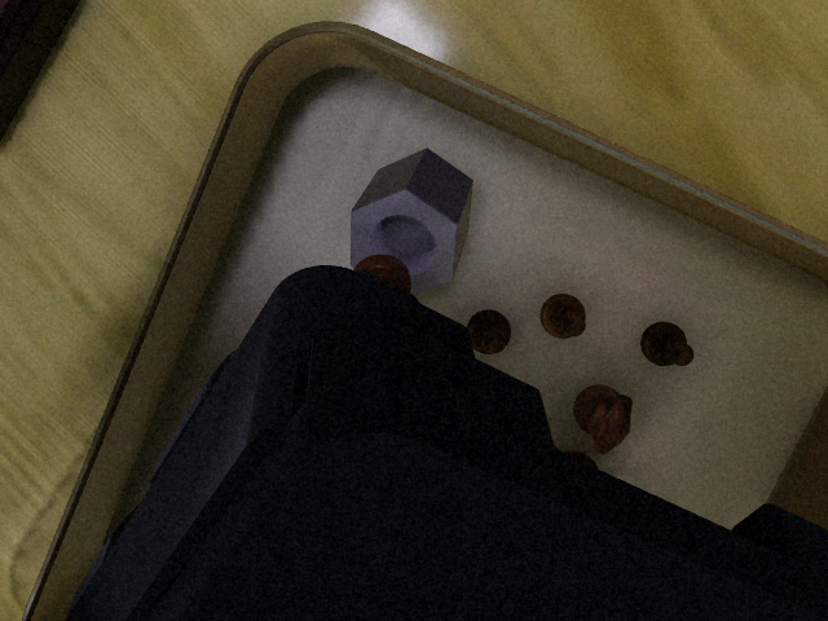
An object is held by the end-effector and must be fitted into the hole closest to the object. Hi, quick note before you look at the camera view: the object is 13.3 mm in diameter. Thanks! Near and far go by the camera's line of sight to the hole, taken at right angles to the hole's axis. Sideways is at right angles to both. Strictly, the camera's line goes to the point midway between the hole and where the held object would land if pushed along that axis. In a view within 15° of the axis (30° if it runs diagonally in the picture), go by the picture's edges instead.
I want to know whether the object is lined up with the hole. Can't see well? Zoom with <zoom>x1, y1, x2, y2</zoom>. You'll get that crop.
<zoom>330, 170, 480, 320</zoom>
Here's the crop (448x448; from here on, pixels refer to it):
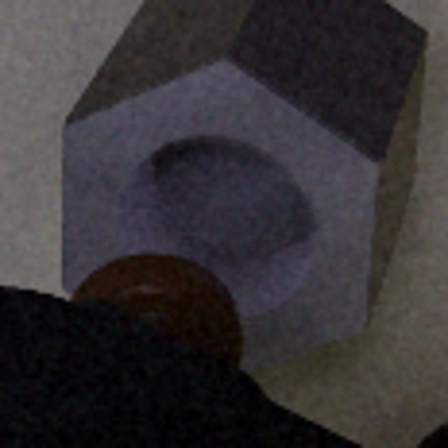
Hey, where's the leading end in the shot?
(152, 325)
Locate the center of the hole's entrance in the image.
(216, 229)
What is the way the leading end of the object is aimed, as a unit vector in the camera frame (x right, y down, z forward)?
[-0.05, -0.58, 0.81]
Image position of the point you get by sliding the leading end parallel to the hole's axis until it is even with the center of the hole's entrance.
(184, 259)
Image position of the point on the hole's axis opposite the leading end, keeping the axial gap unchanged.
(185, 295)
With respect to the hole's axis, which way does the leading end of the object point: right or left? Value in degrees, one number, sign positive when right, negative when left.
-15
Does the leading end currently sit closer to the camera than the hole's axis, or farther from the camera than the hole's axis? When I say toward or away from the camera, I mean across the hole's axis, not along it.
farther
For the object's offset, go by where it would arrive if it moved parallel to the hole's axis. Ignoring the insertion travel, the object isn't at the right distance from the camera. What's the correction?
Bring it closer to the camera.
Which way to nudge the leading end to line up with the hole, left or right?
right
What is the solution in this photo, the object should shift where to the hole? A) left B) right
B
